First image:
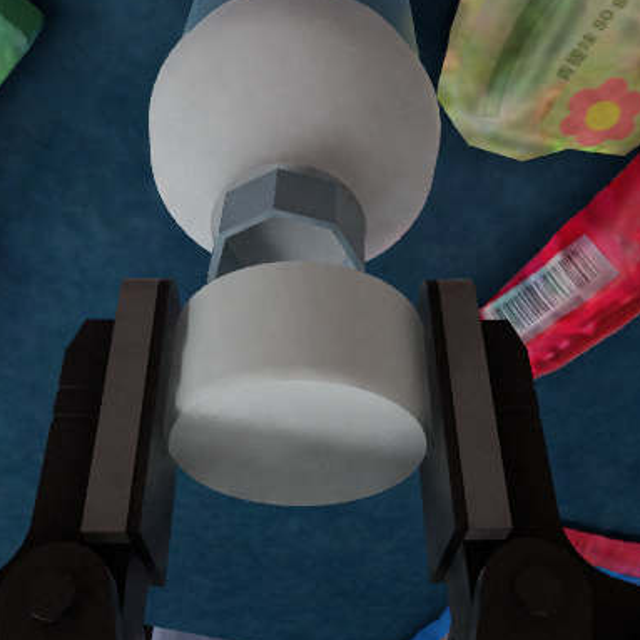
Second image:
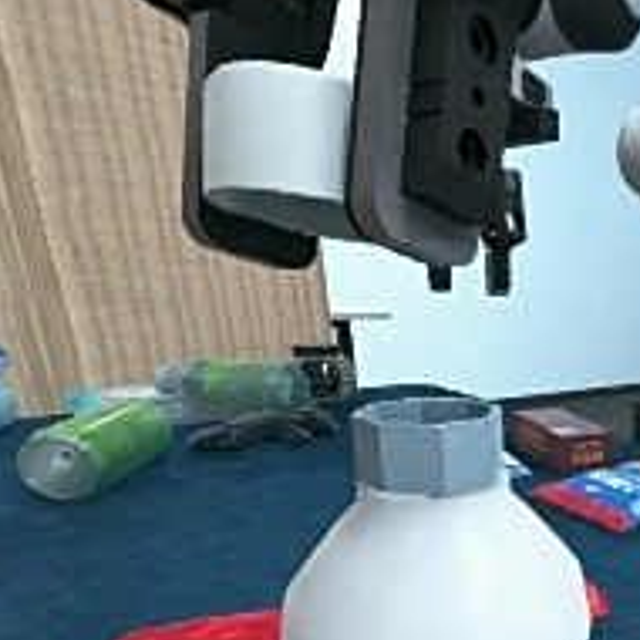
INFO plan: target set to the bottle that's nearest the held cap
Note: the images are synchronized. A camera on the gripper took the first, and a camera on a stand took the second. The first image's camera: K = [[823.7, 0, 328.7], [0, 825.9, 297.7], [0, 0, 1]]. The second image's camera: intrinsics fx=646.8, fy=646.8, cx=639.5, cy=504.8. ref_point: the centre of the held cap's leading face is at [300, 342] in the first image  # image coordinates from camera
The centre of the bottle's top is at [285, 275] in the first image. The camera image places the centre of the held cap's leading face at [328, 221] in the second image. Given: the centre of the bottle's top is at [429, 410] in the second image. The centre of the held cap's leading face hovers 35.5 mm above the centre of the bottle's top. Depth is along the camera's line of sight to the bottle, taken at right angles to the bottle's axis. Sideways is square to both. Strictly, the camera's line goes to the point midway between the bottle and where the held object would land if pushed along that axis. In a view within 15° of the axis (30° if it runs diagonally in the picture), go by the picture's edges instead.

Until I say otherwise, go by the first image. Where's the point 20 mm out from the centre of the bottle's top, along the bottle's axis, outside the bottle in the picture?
[279, 347]

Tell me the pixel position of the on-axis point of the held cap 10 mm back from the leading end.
[299, 401]

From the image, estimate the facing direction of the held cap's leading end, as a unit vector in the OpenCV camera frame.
[0.00, -0.78, 0.63]

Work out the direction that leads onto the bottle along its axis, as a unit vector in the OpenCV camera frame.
[0.01, -0.65, 0.76]

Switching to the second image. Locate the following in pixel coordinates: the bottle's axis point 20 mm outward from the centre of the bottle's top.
[421, 311]

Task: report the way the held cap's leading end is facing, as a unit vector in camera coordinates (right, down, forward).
[-0.10, 0.98, 0.17]

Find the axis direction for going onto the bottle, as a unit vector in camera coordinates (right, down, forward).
[-0.03, 0.94, 0.34]

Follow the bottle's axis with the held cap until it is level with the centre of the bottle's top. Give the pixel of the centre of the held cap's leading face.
[352, 421]

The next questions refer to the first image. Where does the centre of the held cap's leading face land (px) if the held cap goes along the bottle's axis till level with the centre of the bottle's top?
[306, 205]

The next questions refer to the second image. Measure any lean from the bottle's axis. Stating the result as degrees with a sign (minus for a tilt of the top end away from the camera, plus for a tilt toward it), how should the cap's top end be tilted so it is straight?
+8°

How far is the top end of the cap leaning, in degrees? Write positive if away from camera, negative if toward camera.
+8°

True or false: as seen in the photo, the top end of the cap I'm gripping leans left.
False

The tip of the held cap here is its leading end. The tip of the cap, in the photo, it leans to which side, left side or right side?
left

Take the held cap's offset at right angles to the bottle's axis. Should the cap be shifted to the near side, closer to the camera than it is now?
No

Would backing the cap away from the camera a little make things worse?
No

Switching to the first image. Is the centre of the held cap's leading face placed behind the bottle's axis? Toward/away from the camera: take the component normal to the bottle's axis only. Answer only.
no

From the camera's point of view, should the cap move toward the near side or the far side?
Toward the far side.
